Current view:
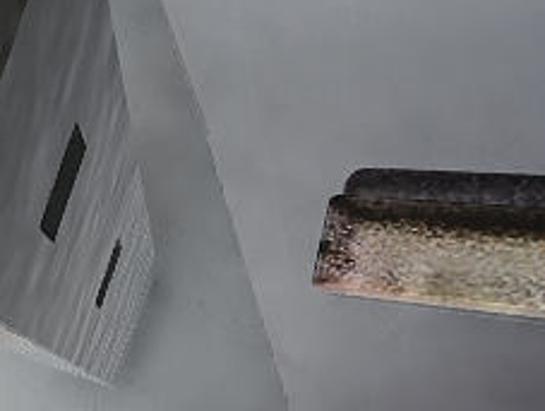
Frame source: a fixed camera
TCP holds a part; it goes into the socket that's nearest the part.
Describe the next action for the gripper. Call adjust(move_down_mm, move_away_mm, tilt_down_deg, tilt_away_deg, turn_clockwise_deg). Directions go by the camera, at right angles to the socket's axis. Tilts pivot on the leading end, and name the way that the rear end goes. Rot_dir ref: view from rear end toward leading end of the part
adjust(1.4, 1.6, 9, 7, 2)
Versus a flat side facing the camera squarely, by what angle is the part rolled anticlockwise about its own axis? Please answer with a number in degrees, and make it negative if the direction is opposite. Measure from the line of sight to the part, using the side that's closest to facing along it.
-15
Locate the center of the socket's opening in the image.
[63, 185]
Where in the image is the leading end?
[322, 236]
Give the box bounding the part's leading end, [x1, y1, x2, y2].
[310, 174, 334, 290]
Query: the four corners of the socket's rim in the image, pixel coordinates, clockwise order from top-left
[76, 118], [86, 147], [52, 246], [39, 227]
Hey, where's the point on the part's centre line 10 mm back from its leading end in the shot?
[424, 244]
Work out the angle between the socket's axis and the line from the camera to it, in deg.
75
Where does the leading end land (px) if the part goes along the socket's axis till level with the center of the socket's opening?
[63, 174]
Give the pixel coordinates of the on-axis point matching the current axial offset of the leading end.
[316, 247]
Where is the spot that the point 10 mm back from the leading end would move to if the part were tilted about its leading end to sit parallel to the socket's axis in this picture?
[418, 258]
